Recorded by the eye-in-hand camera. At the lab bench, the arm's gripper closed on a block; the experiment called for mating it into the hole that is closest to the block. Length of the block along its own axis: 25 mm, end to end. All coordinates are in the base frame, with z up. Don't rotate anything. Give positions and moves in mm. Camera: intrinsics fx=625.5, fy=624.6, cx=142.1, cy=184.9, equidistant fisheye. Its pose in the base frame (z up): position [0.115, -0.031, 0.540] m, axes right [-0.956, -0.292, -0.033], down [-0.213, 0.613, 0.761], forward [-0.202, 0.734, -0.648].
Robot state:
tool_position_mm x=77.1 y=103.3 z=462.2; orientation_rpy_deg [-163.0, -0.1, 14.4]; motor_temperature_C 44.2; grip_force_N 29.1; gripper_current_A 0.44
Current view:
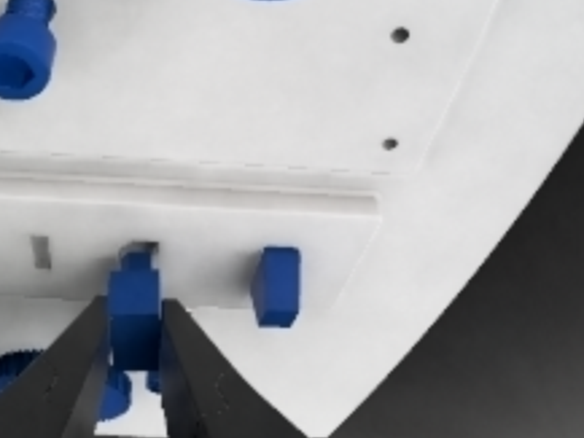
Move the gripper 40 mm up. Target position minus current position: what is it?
x=0.0 y=0.0 z=40.0
